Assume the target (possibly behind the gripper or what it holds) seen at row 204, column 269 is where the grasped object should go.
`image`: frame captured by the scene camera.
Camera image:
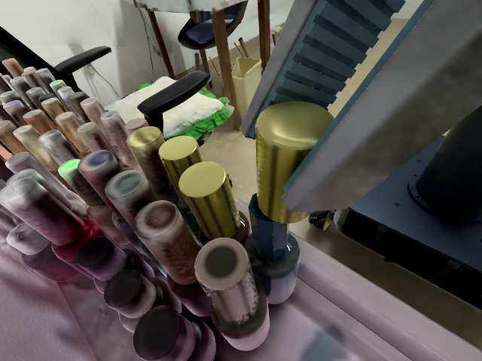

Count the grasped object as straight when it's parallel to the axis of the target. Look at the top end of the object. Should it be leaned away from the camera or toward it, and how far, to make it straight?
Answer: Away from the camera, 4 degrees
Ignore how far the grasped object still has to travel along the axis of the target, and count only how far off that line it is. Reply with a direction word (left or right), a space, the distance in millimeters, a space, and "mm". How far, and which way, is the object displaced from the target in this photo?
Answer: right 5.9 mm
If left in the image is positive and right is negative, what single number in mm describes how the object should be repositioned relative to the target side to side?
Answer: +5.9 mm
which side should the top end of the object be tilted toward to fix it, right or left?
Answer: left
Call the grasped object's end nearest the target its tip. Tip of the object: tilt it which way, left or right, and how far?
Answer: 3° to the right
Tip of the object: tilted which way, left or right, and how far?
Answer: 3° to the left
